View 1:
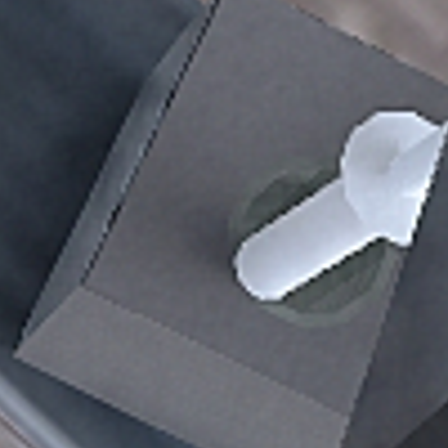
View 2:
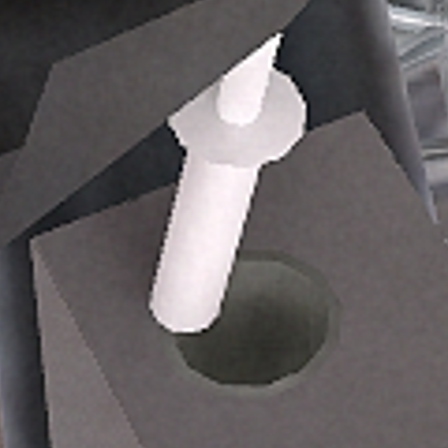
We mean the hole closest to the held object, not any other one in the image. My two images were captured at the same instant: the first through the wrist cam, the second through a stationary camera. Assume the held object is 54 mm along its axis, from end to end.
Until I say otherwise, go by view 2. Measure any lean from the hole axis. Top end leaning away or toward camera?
toward
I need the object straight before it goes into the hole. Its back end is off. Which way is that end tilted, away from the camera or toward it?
Toward the camera.
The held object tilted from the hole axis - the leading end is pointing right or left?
left
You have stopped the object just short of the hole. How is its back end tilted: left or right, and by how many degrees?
Right, 9°
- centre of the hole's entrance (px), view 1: (313, 239)
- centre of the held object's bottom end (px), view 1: (266, 266)
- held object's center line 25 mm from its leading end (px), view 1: (409, 173)
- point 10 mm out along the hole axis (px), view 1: (348, 212)
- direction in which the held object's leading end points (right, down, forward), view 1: [-0.40, 0.39, 0.83]
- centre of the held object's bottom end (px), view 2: (185, 303)
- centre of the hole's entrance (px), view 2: (251, 322)
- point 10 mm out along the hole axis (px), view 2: (250, 242)
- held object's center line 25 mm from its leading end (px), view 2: (238, 102)
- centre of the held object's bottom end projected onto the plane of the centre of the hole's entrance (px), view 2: (185, 316)
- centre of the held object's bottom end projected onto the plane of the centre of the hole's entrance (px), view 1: (261, 270)
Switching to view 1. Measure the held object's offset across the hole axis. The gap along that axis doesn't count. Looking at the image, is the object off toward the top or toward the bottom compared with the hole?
It's off toward the bottom of the image.
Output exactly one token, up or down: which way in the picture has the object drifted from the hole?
down
